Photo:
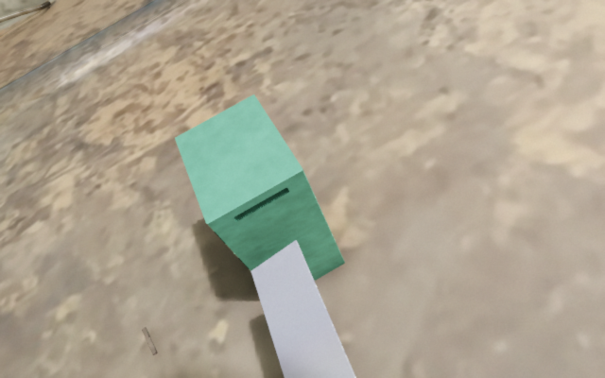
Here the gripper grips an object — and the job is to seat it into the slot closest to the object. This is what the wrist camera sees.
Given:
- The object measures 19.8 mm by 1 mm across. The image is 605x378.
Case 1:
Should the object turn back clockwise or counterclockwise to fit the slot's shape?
clockwise
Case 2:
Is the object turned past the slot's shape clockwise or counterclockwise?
counterclockwise
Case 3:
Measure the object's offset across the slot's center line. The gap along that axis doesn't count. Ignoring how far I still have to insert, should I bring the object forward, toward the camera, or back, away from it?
I should bring it forward.
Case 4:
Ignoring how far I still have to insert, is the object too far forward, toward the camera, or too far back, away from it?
It's too far back.
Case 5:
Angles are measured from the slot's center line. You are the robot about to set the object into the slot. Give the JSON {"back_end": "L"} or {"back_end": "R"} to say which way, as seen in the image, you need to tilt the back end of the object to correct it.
{"back_end": "R"}
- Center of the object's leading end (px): (273,256)
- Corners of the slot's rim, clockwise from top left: (232,218), (287,187), (289,191), (235,222)
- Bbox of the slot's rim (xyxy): [232, 187, 289, 222]
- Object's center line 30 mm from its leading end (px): (303,335)
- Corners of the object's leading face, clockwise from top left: (250,270), (295,240), (296,241), (252,271)
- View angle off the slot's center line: 51 deg
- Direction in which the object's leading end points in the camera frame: [-0.34, -0.68, 0.65]
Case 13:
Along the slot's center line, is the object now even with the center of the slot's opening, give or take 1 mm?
No
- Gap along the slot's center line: 14 mm
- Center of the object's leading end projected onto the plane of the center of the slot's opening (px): (259,225)
